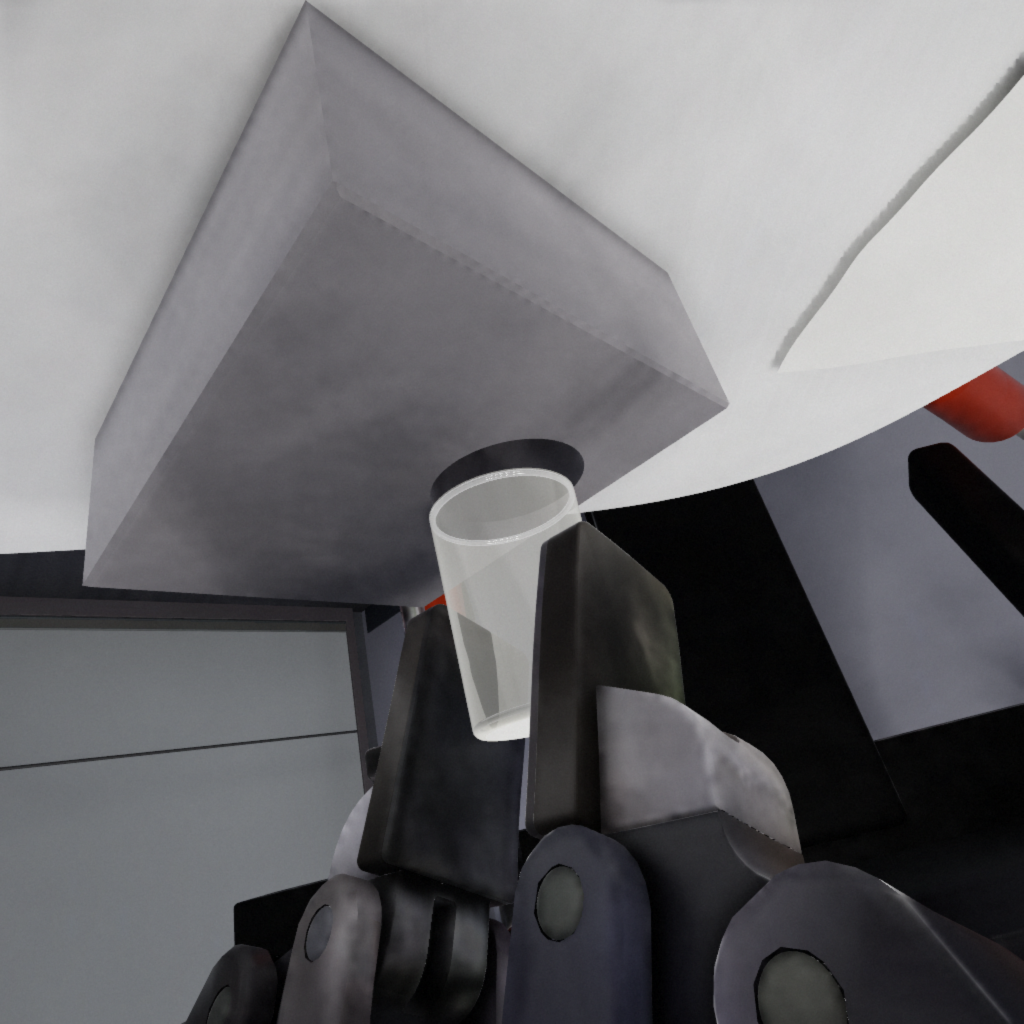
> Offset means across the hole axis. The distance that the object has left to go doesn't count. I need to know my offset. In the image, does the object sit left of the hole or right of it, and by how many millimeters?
Left of it, 1.8 mm

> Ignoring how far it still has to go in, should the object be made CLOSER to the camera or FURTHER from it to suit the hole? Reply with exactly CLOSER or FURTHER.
CLOSER

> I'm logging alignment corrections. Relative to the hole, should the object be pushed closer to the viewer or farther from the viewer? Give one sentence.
It should be pushed closer to the viewer.
